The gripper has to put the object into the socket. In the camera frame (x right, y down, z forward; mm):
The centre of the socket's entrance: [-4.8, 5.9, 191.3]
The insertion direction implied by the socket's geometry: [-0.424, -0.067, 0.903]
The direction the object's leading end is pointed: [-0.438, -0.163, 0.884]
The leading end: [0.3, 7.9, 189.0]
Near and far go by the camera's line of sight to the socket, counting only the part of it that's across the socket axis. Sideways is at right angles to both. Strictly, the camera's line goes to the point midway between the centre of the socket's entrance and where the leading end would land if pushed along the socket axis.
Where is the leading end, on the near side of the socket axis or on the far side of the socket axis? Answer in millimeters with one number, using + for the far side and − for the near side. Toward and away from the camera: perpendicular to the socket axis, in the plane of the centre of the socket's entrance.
+4
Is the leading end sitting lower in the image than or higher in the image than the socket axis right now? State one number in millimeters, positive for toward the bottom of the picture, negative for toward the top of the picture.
+1
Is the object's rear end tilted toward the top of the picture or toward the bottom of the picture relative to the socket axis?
Down
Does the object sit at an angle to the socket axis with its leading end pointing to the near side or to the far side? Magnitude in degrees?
Near side, 2.4 degrees
